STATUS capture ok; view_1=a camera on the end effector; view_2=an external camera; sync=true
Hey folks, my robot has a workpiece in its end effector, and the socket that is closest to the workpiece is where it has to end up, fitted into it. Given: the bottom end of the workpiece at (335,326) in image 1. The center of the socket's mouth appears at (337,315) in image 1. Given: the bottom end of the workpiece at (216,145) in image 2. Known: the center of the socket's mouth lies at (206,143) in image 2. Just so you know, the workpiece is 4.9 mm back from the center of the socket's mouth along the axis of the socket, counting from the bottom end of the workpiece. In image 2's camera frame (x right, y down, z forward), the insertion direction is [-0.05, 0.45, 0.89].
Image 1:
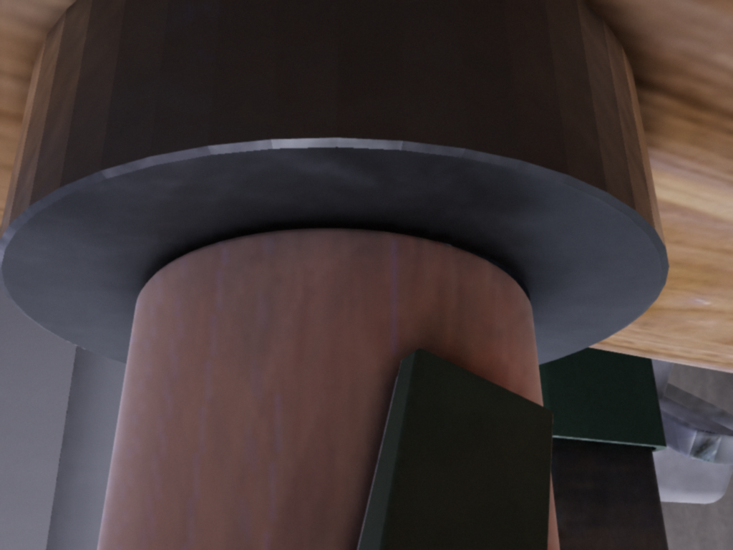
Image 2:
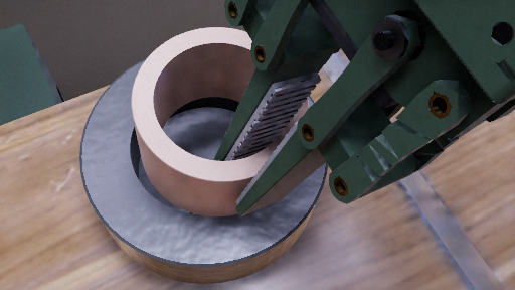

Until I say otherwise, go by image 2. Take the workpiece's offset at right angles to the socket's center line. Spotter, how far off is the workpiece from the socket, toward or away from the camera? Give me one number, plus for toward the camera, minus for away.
+4.4 mm
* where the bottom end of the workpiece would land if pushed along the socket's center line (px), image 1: (336,304)
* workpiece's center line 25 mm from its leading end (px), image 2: (218,124)

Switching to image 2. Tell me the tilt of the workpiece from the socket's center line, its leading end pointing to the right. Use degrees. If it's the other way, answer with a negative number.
-4
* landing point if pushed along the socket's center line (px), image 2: (216,149)
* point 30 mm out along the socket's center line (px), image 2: (204,115)
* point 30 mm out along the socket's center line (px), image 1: (336,456)

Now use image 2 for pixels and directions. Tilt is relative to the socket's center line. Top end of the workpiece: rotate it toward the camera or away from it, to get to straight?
Away
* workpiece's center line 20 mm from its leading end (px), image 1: (334,422)

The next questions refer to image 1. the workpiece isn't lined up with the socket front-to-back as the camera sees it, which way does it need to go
back, away from the camera

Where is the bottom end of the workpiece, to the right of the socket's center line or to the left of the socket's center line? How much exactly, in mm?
left, 0.3 mm
